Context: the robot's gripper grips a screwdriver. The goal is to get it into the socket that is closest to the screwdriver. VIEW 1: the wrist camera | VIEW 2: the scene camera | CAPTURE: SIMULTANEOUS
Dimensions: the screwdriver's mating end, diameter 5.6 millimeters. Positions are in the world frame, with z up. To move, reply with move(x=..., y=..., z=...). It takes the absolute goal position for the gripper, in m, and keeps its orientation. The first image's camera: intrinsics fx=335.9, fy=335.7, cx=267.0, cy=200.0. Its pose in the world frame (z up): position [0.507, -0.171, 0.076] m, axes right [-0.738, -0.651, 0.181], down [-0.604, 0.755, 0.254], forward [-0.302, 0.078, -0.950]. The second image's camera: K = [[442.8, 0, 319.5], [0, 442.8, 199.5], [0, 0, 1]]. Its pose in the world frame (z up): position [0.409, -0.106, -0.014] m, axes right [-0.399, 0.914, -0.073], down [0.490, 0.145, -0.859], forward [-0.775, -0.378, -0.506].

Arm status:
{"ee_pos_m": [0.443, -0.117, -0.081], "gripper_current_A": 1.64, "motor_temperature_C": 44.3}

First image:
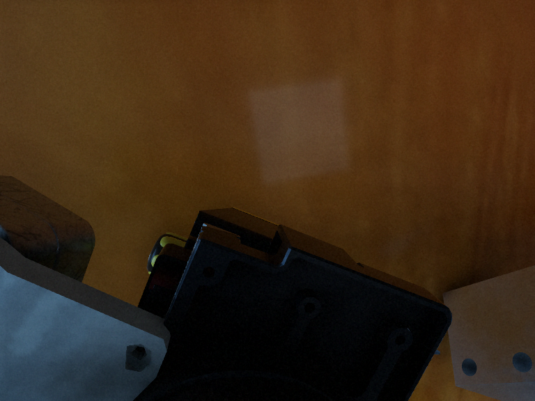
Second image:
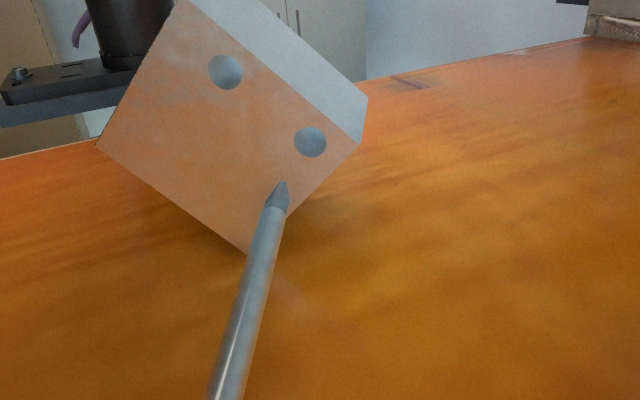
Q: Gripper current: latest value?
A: 1.64 A
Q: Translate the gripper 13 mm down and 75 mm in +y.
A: move(x=0.443, y=-0.042, z=-0.094)
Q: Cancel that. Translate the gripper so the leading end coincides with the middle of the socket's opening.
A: move(x=0.418, y=-0.121, z=-0.082)
